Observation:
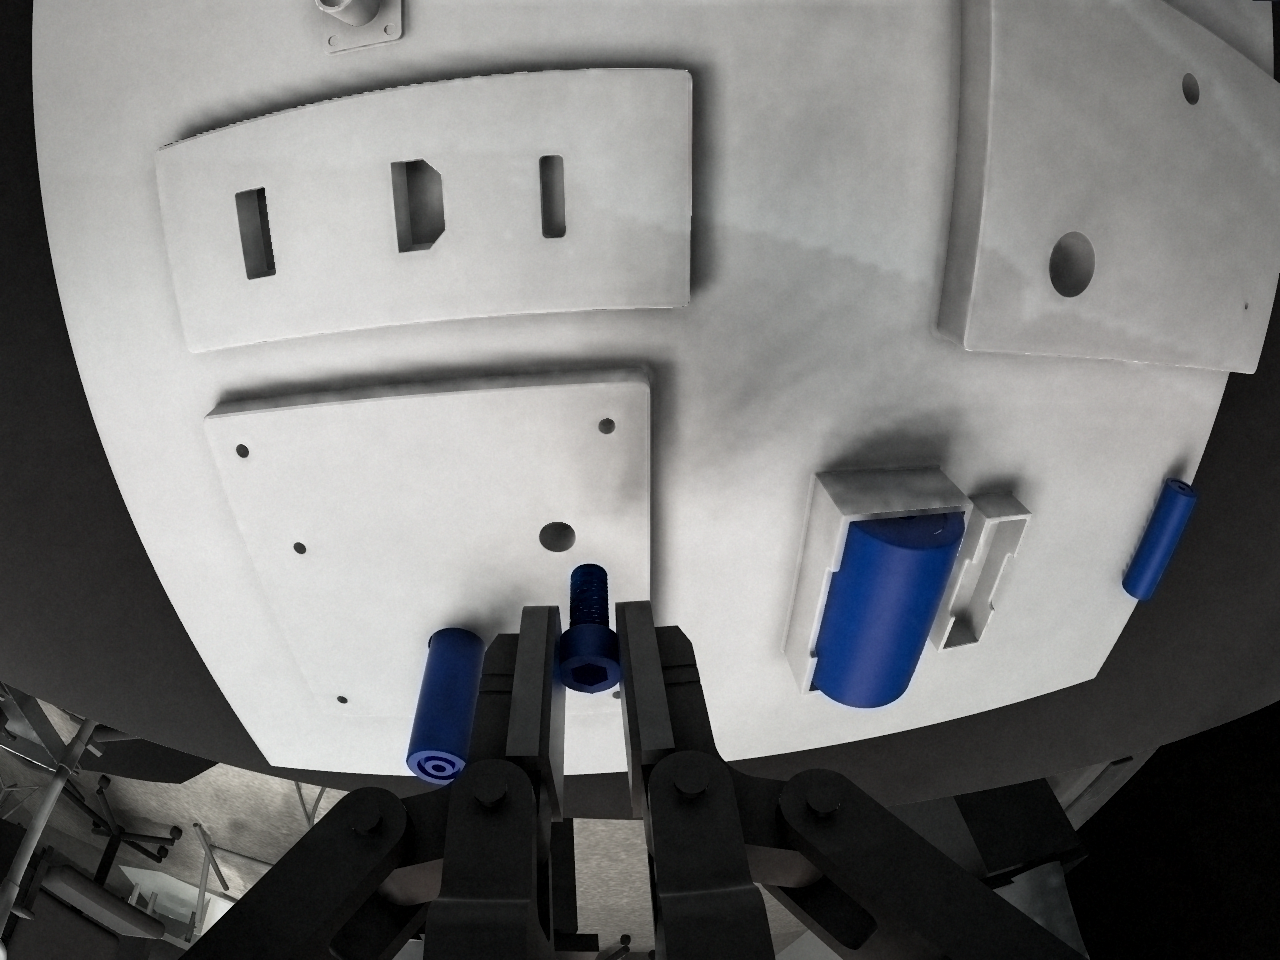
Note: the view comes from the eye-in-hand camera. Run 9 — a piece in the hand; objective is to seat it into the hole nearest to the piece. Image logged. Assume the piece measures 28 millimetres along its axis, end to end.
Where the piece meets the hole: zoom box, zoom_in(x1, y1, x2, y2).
zoom_in(490, 460, 710, 680)
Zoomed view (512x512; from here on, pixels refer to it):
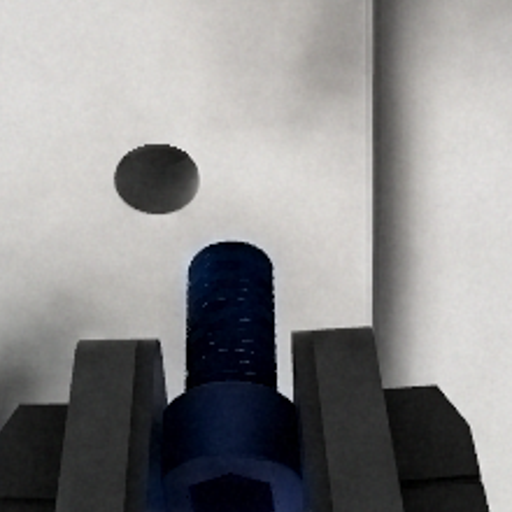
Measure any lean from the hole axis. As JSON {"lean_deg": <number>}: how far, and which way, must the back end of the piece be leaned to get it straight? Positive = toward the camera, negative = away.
{"lean_deg": 5.0}
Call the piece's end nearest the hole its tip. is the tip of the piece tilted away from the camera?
no
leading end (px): [230, 267]
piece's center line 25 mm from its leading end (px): [232, 471]
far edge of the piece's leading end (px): [230, 298]
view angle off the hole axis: 35.3°
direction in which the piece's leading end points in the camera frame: [-0.07, -0.57, 0.82]
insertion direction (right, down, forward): [-0.10, -0.50, 0.86]
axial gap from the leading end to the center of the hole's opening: 15 mm
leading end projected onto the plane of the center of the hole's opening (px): [226, 178]
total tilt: 5.2°
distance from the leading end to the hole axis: 7 mm
